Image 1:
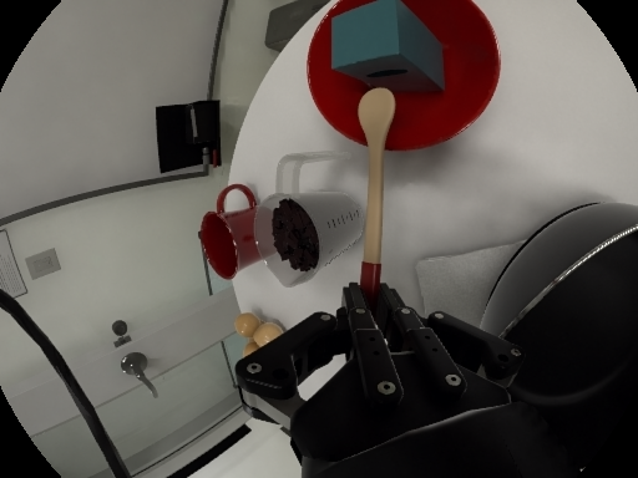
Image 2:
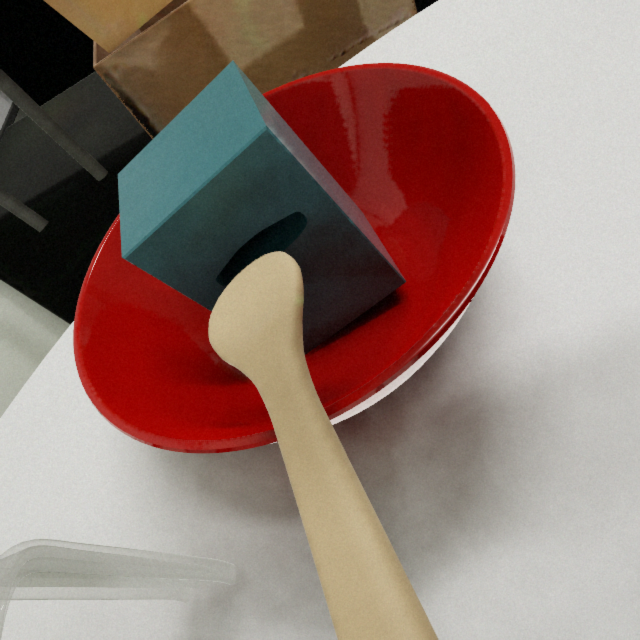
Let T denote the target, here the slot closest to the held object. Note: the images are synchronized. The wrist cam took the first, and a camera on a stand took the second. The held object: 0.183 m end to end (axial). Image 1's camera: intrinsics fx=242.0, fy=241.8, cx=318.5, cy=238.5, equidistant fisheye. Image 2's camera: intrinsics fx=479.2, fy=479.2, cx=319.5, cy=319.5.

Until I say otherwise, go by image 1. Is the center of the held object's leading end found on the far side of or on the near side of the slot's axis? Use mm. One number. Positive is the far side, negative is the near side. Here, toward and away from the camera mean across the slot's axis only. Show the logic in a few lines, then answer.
Image 1: leading end at [375, 89], slot at [386, 73]
Image 2: leading end at [242, 275], slot at [260, 250]
Let g be the gap along the axis, d the offset away from image 1's camera, and s the offset to the right in image 1
s ≈ -7.6 mm
In image 1 it looks 12.2 mm out along the axis: 0.94 g + 0.35 d + 0.01 s = 12.2
In image 2 it looks 4.7 mm out along the axis: 0.64 g + 0.76 d + 0.1 s = 4.7
Solving: g = 15.1 mm, d = -5.6 mm
=> -5.6
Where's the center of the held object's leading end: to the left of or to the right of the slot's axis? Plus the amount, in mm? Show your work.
Leading end at [375, 89], slot at [386, 73]
Gap along the axis ≈ 15.1 mm
Pushed straight in, it lands at [375, 70]
Its miss has a component of 10.7 px left
Scale that way ≈ 1.41 px/mm
Offset = 10.7 / 1.41 = 7.6 mm
=> left, 7.6 mm
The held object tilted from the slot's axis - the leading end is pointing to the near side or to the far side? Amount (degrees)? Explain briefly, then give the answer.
If it were straight, the held object would be seen about 74° from end-on
It's seen about 61° from end-on
Its rear end leans 74 - 61 = 13° to the near side, so its leading end points to the far side
=> far side, 13°
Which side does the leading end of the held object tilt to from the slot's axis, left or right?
left
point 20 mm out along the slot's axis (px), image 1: [386, 98]
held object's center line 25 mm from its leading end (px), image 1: [376, 121]
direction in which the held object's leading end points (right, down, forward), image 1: [0.04, -0.99, -0.12]
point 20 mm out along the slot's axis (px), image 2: [276, 294]
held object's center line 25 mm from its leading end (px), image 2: [262, 325]
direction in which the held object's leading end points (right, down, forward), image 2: [-0.31, -0.53, 0.79]
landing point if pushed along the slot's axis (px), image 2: [232, 242]
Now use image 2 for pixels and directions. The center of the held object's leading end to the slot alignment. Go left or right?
right
